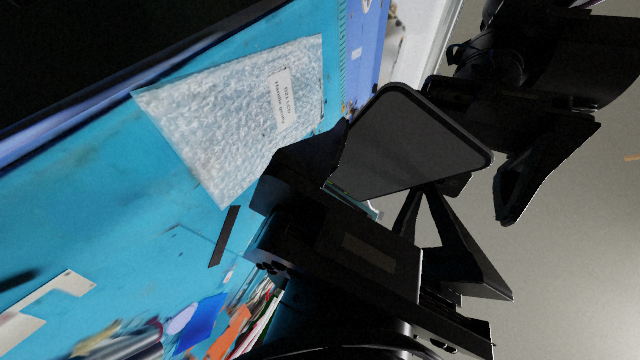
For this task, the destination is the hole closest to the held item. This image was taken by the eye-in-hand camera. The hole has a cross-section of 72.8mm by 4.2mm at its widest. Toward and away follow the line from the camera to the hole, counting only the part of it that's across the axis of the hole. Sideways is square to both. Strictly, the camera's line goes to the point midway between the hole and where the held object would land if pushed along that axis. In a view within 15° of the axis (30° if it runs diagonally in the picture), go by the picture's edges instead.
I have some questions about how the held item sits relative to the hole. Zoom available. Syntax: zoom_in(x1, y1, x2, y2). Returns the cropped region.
zoom_in(280, 80, 510, 310)
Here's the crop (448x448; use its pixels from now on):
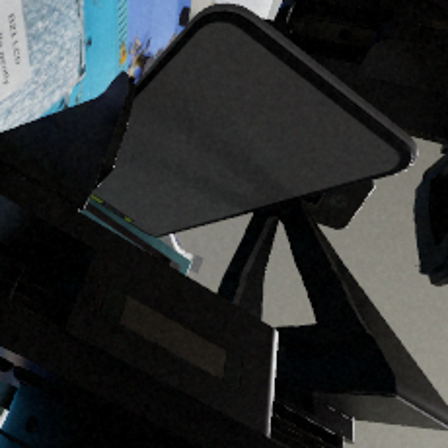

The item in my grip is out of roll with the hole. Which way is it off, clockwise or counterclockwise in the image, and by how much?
Counterclockwise, by 2°.

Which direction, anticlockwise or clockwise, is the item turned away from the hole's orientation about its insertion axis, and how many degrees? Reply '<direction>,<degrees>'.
anticlockwise,2

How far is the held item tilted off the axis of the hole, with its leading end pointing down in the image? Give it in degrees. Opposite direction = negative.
0

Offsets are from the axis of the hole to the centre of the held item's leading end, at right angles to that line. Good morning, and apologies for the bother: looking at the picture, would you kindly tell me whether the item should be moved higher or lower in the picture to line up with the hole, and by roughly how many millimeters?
Lower, by 17 mm

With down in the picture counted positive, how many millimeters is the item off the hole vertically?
-17 mm

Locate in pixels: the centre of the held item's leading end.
(106, 206)

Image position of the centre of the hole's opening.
(122, 229)

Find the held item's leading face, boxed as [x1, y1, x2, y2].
[62, 176, 149, 236]

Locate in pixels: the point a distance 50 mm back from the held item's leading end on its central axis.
(146, 184)

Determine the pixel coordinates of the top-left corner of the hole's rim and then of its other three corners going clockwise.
(74, 192), (171, 260), (168, 265), (70, 198)

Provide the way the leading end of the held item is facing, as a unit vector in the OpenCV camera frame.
[-0.31, 0.24, 0.92]

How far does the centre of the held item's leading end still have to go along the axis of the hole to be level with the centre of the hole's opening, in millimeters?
Hard to tell at this size: about 0 to 6 mm. A closer look would help.

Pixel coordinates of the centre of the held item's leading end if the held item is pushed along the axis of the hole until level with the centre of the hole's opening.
(106, 206)
